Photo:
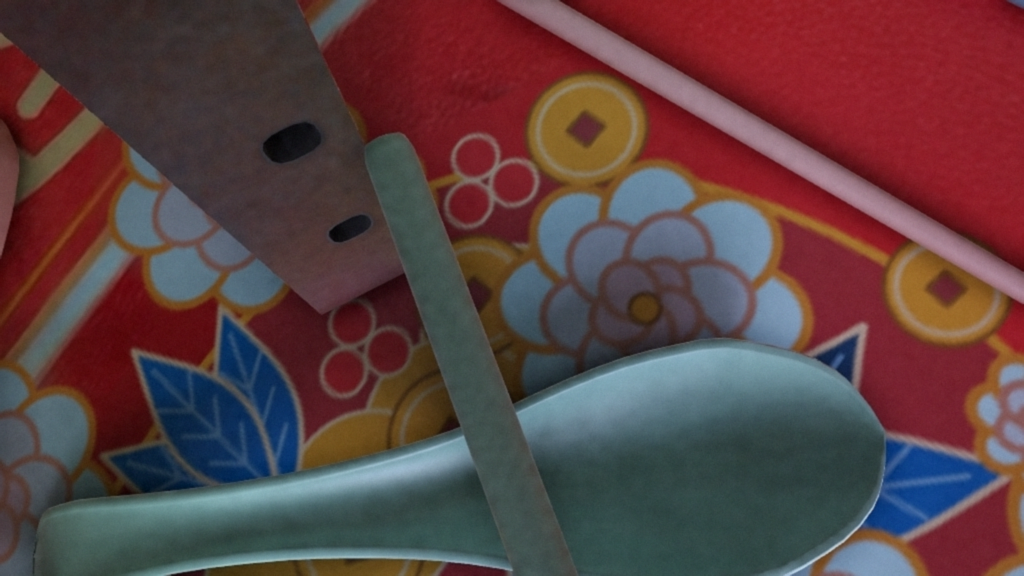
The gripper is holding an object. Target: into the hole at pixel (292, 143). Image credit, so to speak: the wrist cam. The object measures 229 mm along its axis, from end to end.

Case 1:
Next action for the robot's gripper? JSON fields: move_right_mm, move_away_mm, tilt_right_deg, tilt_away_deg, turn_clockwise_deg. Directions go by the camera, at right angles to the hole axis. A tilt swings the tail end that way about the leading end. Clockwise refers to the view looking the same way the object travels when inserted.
{"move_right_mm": -9.7, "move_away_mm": -1.6, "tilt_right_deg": 7, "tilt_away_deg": -2, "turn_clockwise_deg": 0}

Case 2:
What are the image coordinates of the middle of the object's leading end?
(384, 140)

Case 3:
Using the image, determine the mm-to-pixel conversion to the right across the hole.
8.7

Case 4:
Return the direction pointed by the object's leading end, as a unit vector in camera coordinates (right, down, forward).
[-0.36, -0.90, 0.24]

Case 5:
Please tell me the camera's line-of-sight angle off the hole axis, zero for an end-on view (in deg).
57

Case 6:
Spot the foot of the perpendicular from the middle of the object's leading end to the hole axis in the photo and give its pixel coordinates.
(305, 169)

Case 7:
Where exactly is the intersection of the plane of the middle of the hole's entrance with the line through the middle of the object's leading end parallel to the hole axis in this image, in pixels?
(370, 114)
